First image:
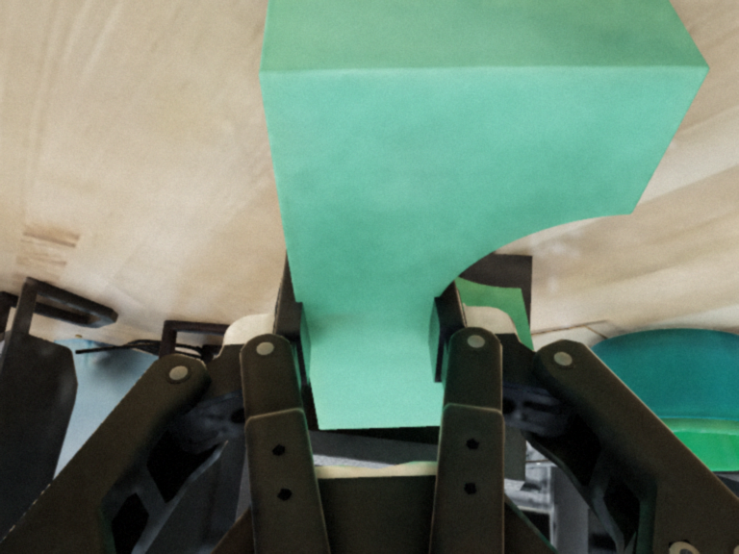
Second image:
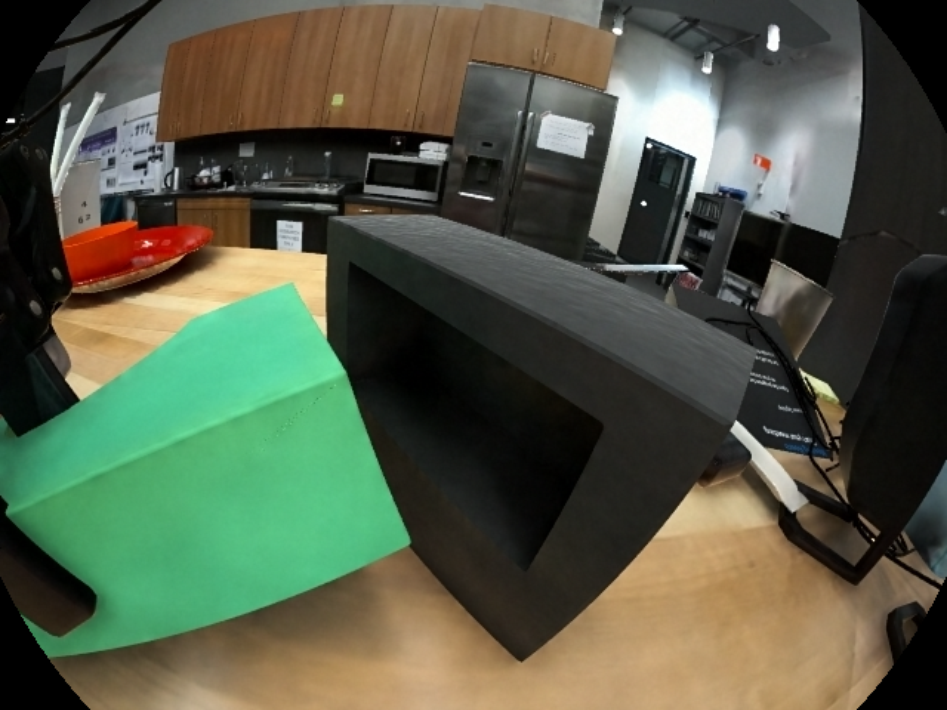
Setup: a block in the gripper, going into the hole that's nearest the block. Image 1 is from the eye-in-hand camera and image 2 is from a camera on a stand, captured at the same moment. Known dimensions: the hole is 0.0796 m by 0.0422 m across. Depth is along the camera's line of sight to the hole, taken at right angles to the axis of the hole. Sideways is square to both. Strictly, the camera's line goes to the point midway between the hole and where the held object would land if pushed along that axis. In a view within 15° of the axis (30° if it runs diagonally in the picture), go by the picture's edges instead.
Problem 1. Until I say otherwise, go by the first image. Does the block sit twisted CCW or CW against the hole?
It sits twisted 10.8° CCW.
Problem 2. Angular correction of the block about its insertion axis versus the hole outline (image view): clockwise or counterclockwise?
clockwise
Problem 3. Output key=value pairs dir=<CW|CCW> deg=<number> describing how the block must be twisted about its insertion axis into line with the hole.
dir=CW deg=10.8
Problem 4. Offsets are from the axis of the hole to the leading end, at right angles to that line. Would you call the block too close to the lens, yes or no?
Yes
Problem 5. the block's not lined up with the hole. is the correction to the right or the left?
to the left
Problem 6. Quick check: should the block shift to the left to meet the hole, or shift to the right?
It should shift to the left.
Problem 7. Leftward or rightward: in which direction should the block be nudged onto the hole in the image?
Leftward
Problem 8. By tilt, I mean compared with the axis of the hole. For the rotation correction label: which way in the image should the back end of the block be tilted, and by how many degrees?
Left, 13.9°
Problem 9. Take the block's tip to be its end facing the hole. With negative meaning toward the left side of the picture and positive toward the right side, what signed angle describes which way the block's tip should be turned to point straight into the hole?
+13.9°
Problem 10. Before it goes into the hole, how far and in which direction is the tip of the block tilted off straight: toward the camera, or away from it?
6.4° toward the camera
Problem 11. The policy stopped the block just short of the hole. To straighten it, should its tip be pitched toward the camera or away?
Its tip should be pitched away from the camera.
